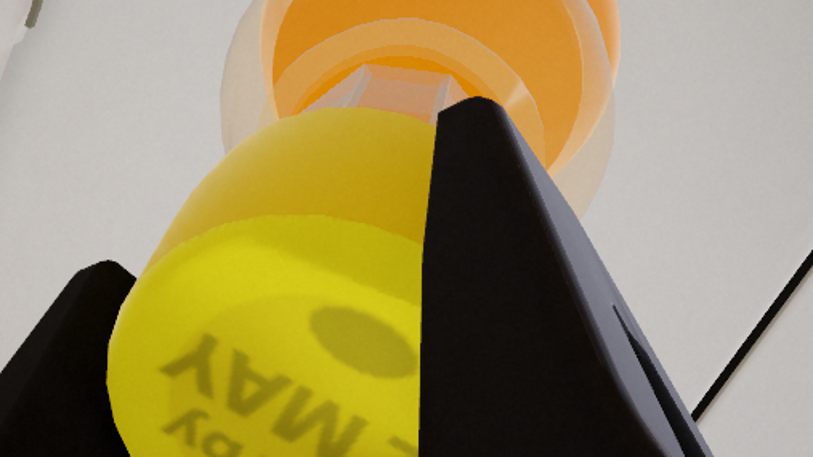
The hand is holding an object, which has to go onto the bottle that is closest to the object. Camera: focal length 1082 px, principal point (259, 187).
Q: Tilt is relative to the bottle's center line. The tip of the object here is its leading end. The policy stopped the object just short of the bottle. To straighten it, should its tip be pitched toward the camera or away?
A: Its tip should be pitched away from the camera.
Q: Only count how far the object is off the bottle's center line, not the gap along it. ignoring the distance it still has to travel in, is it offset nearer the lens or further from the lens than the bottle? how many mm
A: nearer the lens, 3 mm
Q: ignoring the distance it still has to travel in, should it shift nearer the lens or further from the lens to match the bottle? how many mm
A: further from the lens, 3 mm
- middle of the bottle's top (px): (377, 219)
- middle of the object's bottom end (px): (357, 275)
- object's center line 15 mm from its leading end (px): (322, 388)
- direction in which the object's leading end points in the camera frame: [0.23, -0.41, 0.88]
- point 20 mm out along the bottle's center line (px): (346, 315)
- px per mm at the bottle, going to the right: 10.8
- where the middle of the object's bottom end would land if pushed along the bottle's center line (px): (385, 191)
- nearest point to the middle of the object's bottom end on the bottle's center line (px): (349, 308)
